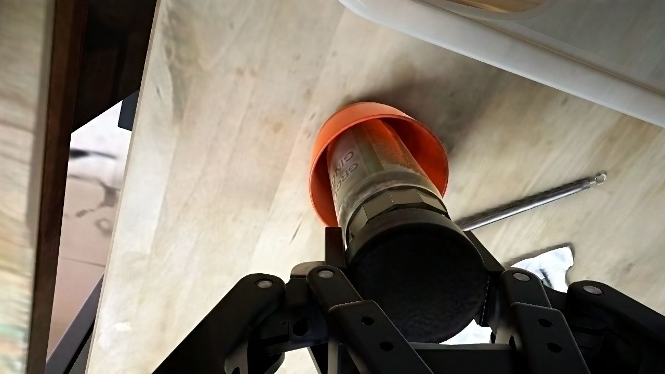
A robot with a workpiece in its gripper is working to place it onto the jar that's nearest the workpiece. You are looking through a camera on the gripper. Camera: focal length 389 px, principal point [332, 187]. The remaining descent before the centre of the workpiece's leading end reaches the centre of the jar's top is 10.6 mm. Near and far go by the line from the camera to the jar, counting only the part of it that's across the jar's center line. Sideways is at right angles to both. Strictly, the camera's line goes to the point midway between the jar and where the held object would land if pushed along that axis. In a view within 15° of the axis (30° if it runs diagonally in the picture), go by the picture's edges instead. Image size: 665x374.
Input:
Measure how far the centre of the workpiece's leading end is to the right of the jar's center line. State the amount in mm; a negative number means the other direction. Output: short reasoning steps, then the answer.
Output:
Leading end at [406, 268], jar at [405, 249]
Gap along the axis ≈ 10.6 mm
Pushed straight on, it lands at [399, 251]
Its miss has a component of 7.0 px to the left
Scale that way ≈ 2.54 px/mm
Offset = 7.0 / 2.54 = 2.8 mm
Answer: -2.8

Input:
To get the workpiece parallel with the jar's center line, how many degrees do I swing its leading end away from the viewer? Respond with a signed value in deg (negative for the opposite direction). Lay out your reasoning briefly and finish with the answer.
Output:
If it were straight, the workpiece would be seen about 42° from end-on
It's seen about 31° from end-on
Its rear end leans 42 - 31 = 11° toward the viewer, so its leading end points away from the viewer
Answer: -11

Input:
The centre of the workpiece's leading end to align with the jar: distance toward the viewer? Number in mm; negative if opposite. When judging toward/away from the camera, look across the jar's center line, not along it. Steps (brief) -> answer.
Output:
Leading end at [406, 268], jar at [405, 249]
Gap along the axis ≈ 10.6 mm
Pushed straight on, it lands at [399, 251]
Its miss has a component of 0.0 px away from the viewer
Scale that way ≈ 2.01 px/mm
Offset = 0.0 / 2.01 = 0.0 mm
Answer: 0.0

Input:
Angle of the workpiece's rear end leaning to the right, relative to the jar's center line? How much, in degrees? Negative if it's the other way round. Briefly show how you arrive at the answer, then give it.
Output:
Leading end at [406, 268]
10 mm back along its center line: [412, 283]
If it were straight, that would be at [414, 287]
The difference has a component of 0.4 px to the left
At about 2.89 px/mm, that's 0.4 / 2.89 = 0.1 mm
Its rear end leans asin(0.1 / 10) = 1° that way, so its leading end points to the right
Answer: -1
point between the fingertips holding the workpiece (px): [395, 247]
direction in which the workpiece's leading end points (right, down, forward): [-0.02, -0.29, 0.96]
